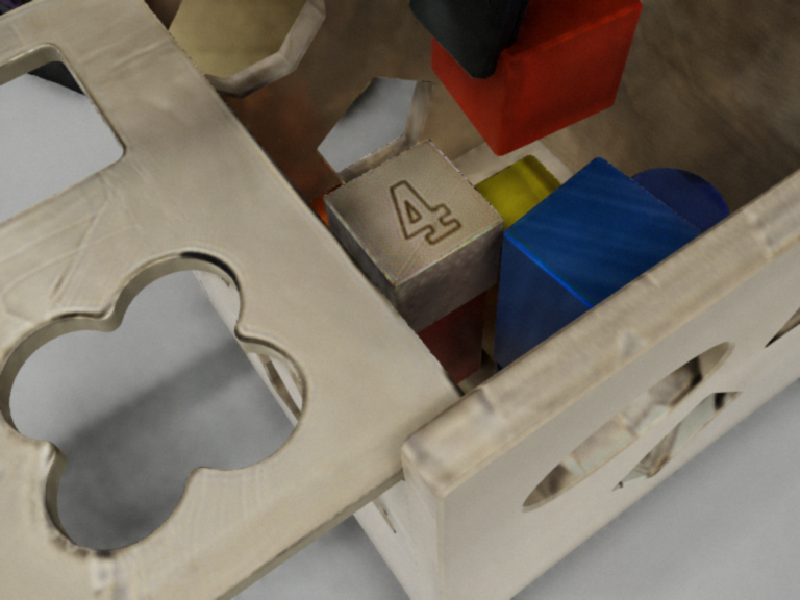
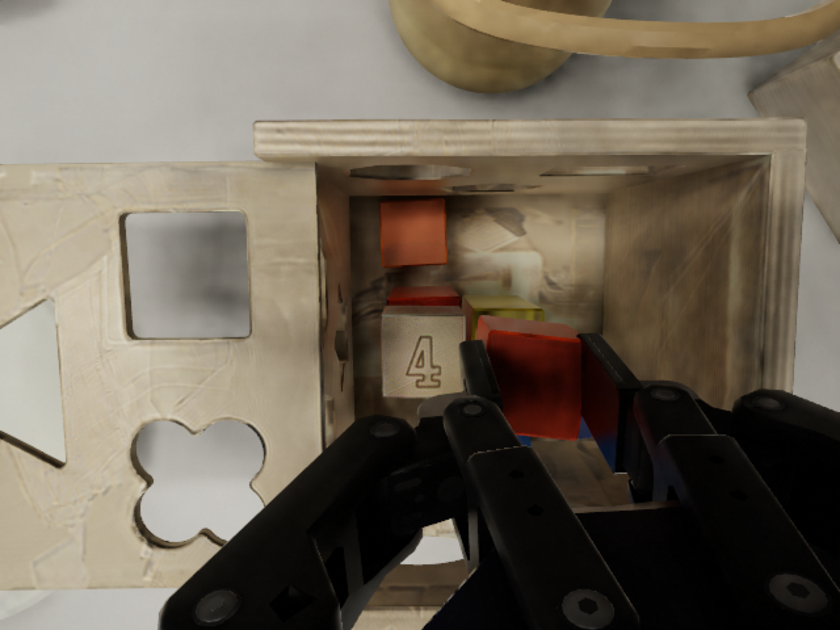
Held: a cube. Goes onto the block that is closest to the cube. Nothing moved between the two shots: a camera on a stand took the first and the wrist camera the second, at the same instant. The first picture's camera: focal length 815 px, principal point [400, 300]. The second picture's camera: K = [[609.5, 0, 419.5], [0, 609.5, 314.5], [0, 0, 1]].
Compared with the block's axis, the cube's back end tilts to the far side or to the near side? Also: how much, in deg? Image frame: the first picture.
2° to the near side
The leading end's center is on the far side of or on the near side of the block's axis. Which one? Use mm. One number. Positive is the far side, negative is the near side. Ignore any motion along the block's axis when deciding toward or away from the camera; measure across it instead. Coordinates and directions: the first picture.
-1
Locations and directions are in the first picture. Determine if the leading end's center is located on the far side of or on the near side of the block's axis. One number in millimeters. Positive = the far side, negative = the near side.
-1
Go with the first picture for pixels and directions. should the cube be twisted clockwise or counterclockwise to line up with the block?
counterclockwise
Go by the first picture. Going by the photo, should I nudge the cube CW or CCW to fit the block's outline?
Nudge it 6° CCW.
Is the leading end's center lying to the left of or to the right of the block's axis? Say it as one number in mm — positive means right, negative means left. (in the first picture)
-4
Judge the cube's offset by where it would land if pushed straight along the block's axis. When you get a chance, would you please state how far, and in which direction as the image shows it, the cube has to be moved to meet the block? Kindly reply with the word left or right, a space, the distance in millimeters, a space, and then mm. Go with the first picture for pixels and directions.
right 4 mm
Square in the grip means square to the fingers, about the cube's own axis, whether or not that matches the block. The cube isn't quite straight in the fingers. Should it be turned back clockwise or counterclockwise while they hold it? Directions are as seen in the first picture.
It should be turned back counterclockwise, 10 degrees.
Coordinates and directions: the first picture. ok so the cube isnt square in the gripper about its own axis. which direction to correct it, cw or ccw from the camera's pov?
ccw
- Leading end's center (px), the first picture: [520, 87]
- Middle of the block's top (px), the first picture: [522, 208]
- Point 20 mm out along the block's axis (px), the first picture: [528, 158]
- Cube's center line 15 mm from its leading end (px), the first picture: [528, 33]
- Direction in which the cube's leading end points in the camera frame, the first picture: [0.03, 0.47, 0.88]
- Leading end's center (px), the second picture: [517, 363]
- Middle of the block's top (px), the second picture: [507, 344]
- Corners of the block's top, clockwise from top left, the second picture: [472, 307], [545, 308], [542, 380], [470, 379]
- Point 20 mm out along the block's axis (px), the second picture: [516, 353]
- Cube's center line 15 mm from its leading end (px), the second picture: [526, 375]
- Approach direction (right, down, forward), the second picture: [-0.01, -0.12, 0.99]
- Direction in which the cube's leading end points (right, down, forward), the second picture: [-0.01, -0.16, 0.99]
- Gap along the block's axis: 44 mm
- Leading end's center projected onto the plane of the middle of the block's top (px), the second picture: [498, 340]
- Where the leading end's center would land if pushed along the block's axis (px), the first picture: [507, 211]
